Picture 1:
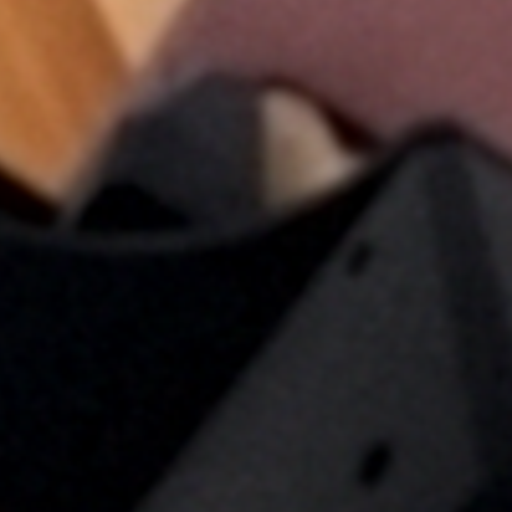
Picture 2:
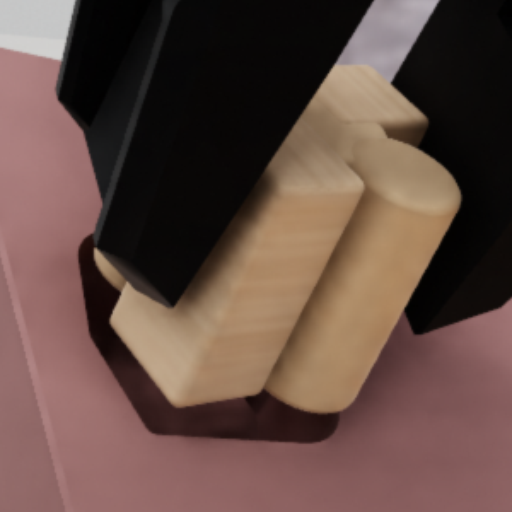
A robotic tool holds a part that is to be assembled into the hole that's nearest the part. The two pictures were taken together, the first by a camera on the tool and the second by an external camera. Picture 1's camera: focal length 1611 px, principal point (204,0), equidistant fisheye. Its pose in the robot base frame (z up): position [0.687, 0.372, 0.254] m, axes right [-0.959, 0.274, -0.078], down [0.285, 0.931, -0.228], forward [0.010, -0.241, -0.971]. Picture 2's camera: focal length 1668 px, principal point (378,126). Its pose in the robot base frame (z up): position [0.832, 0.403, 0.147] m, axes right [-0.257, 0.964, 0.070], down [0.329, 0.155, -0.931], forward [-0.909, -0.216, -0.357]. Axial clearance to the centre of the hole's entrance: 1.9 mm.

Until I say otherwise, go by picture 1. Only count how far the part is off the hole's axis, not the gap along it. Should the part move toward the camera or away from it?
toward
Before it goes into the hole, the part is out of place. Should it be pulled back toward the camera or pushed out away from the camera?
Pulled back
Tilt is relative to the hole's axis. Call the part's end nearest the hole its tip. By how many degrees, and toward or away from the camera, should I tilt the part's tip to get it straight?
6 degrees, toward the camera.
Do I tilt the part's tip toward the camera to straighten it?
Yes.
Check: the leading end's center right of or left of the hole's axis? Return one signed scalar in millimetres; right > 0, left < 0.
0
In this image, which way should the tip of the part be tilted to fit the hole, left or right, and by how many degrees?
Right, 2 degrees
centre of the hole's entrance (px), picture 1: (284,215)
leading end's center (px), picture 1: (287,225)
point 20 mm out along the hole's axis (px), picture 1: (294,282)
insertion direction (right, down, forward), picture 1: [0.00, -0.23, 0.97]
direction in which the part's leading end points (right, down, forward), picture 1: [-0.03, -0.12, 0.99]
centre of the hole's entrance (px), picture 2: (214,335)
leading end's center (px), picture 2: (227,326)
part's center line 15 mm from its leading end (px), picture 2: (284,210)
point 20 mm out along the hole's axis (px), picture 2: (303,195)
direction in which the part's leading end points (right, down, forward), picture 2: [-0.41, 0.81, 0.41]
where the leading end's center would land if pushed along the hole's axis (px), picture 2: (219,338)
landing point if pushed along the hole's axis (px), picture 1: (286,219)
